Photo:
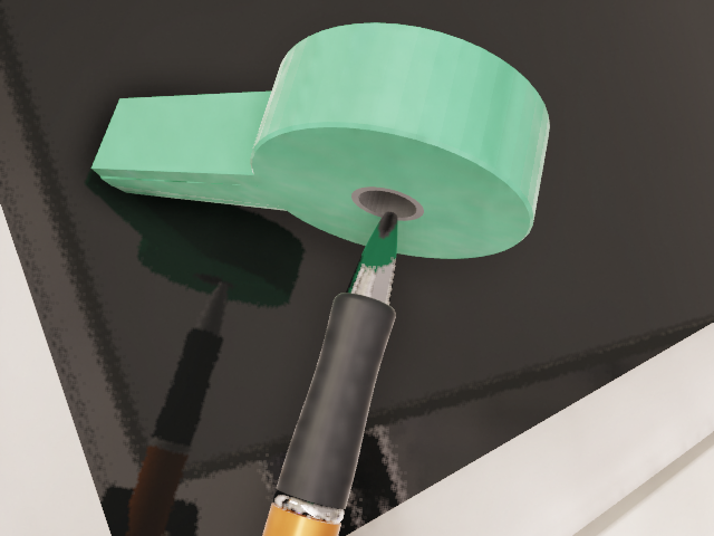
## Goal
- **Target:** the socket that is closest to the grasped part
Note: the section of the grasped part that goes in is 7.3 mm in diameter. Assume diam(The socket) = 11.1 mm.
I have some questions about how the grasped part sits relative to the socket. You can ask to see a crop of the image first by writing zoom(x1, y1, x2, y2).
zoom(280, 160, 500, 380)
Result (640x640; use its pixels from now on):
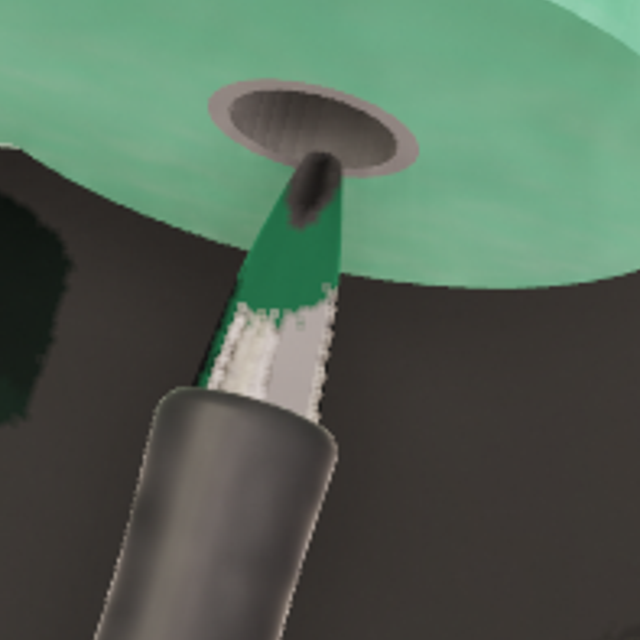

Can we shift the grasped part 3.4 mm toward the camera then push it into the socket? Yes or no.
Yes. It's already straight, so go ahead.

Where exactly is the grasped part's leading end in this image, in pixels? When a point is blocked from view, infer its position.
[324, 158]

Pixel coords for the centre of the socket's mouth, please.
[312, 130]

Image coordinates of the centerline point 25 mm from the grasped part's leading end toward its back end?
[221, 522]

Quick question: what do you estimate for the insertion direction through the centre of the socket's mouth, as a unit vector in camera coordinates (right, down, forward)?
[0.24, -0.93, 0.29]

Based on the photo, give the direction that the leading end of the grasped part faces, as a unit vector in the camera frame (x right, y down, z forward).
[0.27, -0.93, 0.26]

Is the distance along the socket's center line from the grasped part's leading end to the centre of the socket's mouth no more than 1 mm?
yes

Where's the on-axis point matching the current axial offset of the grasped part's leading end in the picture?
[311, 134]

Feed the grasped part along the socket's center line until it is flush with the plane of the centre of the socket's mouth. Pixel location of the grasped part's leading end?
[325, 154]

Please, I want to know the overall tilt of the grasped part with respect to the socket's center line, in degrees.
3°

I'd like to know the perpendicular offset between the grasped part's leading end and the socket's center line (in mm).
3.6 mm
